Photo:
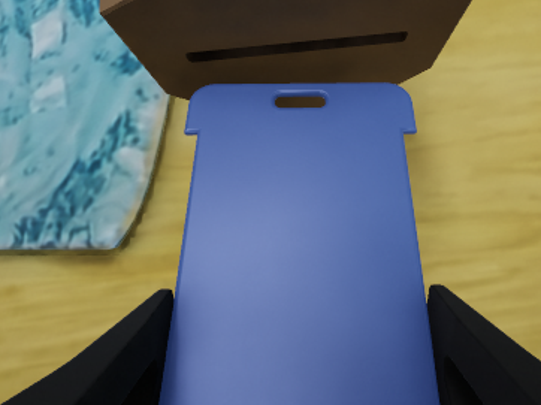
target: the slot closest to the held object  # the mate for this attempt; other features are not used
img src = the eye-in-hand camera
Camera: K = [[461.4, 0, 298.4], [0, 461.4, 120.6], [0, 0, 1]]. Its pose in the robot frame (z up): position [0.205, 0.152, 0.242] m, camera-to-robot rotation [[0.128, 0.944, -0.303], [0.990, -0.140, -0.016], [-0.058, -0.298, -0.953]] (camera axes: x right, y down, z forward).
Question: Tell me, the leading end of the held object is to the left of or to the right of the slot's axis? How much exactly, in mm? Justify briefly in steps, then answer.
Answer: Leading end at (300, 84), slot at (297, 47)
Gap along the axis ≈ 14.3 mm
Pushed straight in, it lands at (295, 43)
Its miss has a component of 0.9 px left
Scale that way ≈ 3.1 px/mm
Offset = 0.9 / 3.1 = 0.3 mm
Answer: 0.3 mm left

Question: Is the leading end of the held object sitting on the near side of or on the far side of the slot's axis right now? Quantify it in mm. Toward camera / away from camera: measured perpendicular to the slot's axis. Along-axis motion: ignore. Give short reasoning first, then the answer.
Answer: Leading end at (300, 84), slot at (297, 47)
Gap along the axis ≈ 14.3 mm
Pushed straight in, it lands at (295, 43)
Its miss has a component of 4.1 px to the near side
Scale that way ≈ 1.42 px/mm
Offset = 4.1 / 1.42 = 2.9 mm
Answer: 2.9 mm to the near side

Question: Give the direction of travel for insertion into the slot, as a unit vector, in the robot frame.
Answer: [-1.00, 0.03, 0.00]

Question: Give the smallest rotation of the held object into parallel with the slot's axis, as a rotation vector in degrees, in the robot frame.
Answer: [0, 15, 5]

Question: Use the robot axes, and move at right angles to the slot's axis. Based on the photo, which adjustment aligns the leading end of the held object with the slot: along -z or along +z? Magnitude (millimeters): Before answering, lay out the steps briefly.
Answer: Move right ≈ 0.3 mm, along [0.03, 1.00, -0.01]
Move to the far side ≈ 2.9 mm, along [0.00, -0.01, -1.00]
z: 0.3 × -0.01 + 2.9 × -1.0 = -2.9 mm
Answer: 2.9 mm -z

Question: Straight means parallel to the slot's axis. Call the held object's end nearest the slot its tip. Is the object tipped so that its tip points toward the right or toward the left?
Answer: Its tip points toward the right.

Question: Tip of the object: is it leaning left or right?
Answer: Right.

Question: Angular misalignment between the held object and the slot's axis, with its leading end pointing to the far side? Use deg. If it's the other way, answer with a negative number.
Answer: +15

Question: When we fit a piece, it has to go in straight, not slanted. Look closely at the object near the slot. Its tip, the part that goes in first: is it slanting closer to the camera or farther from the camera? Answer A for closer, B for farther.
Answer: B

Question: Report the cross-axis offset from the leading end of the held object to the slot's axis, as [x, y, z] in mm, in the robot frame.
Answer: [0.0, 0.2, -2.9]

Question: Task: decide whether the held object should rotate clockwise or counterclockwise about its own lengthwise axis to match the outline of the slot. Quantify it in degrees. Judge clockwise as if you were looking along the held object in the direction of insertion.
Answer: 1° counterclockwise
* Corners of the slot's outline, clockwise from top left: (183, 53), (409, 31), (404, 41), (189, 62)
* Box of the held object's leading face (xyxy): [205, 81, 394, 87]
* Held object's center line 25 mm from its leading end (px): (299, 155)
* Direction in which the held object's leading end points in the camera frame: [0.00, -0.84, 0.54]
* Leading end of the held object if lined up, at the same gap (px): (301, 87)
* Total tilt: 16°
